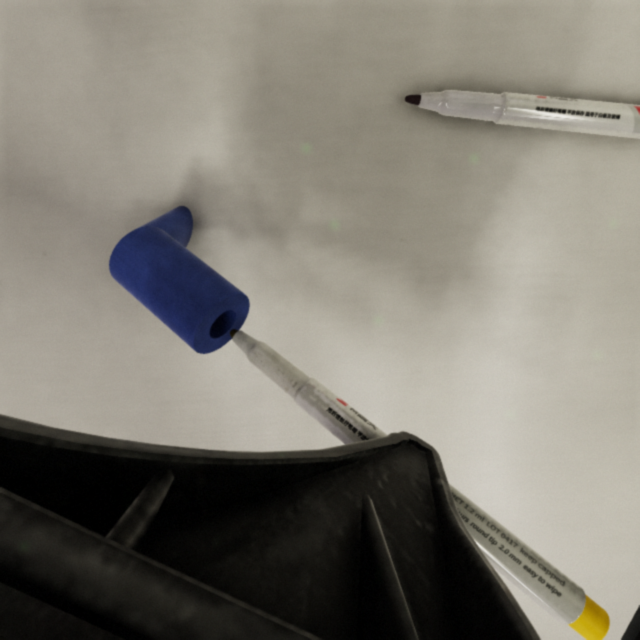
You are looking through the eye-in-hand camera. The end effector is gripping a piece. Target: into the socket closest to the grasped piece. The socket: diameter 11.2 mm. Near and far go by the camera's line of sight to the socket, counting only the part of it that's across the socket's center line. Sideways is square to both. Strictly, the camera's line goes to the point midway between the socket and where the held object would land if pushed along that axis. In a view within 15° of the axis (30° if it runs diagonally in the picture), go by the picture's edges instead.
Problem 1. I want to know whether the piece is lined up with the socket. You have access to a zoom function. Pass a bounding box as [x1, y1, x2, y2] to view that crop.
[180, 280, 310, 410]
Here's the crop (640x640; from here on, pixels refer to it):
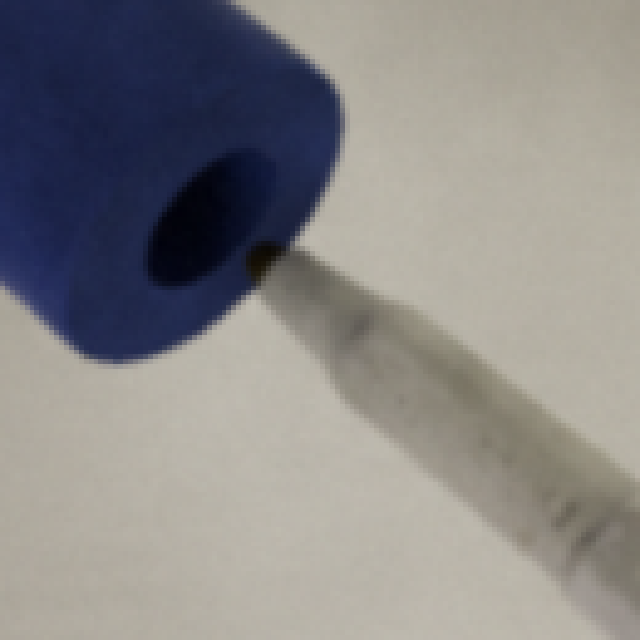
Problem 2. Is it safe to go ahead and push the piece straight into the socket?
Not yet. Swing the piece's rear end 5 degrees toward the viewer, pivoting on its leading end. Shift the piece 5.6 mm toward the viewer. Then push it straight in.
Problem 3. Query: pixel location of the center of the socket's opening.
(212, 218)
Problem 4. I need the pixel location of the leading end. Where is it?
(252, 251)
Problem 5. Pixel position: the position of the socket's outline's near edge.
(179, 191)
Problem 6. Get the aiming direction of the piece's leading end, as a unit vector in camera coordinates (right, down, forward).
[-0.78, -0.58, 0.22]
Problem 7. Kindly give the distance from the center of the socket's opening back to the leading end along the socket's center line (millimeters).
1.0
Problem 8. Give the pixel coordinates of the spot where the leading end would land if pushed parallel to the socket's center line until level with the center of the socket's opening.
(242, 243)
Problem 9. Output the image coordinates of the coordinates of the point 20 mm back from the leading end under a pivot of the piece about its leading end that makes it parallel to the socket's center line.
(466, 428)
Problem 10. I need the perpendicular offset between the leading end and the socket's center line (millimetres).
5.6
